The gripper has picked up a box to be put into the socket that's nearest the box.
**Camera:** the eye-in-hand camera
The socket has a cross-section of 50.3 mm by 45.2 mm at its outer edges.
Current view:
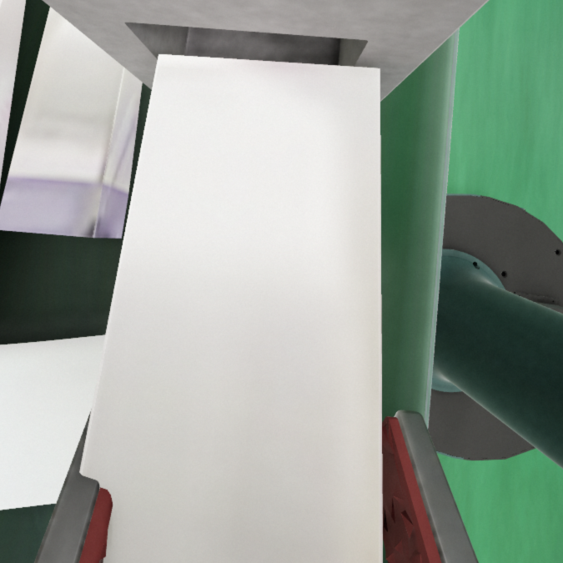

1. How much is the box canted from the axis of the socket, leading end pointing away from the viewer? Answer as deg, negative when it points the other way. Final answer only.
9
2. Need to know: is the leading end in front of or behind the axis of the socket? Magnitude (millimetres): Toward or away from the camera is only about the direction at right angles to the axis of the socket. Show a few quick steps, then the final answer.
Leading end at [266, 100], socket at [250, 68]
Gap along the axis ≈ 6.5 mm
Pushed straight in, it lands at [269, 77]
Its miss has a component of 7.5 px away from the viewer
Scale that way ≈ 1.16 px/mm
Offset = 7.5 / 1.16 = 6.5 mm
Final answer: 6.5 mm behind
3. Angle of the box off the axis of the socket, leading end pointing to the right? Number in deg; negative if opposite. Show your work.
Leading end at [266, 100]
50 mm back along its center line: [248, 294]
If it were straight, that would be at [245, 288]
The difference has a component of 3.5 px to the right
At about 4.05 px/mm, that's 3.5 / 4.05 = 0.9 mm
Its back end leans asin(0.9 / 50) = 1° that way, so its leading end points to the left
Final answer: -1
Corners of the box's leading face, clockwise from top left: [157, 54], [381, 68], [341, 132], [193, 120]
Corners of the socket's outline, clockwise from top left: [123, 21], [368, 40], [335, 98], [180, 84]
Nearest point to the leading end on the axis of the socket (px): [247, 91]
